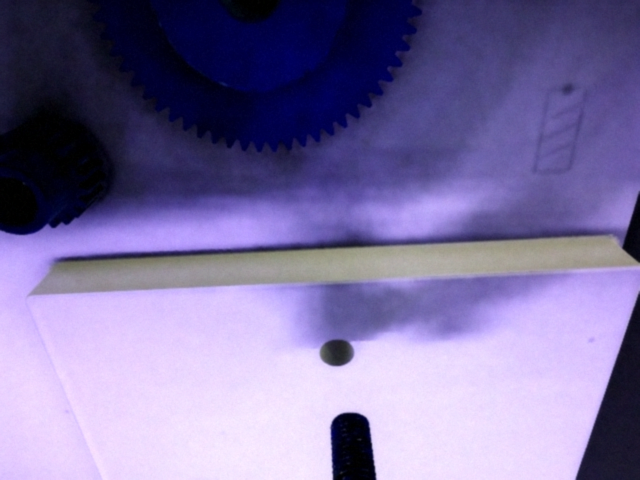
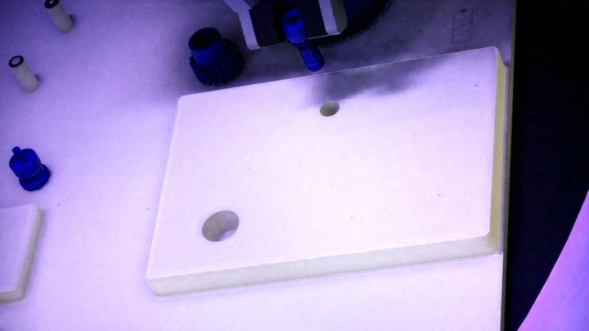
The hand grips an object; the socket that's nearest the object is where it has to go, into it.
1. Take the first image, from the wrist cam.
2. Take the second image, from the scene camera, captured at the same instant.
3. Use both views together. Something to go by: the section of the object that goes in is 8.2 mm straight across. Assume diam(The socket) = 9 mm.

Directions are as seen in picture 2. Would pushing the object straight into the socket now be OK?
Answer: No. Shift the object 2.6 mm left and 2.0 mm towards the camera. Then push it straight in.
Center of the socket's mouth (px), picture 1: (336,353)
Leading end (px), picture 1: (349,423)
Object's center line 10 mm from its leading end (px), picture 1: (352,466)
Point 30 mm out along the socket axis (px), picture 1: (343,454)
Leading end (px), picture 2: (315,64)
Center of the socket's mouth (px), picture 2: (329,108)
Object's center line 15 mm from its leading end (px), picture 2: (304,41)
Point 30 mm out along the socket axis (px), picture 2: (308,62)
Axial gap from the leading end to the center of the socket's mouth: 24.9 mm
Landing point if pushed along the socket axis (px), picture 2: (333,103)
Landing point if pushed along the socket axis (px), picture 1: (342,344)
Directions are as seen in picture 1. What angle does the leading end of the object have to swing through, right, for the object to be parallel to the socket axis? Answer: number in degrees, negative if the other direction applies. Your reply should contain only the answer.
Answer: -1
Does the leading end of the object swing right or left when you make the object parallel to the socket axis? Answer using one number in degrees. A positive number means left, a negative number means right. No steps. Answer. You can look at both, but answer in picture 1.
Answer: 1
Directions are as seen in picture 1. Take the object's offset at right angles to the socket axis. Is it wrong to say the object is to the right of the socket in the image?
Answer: No
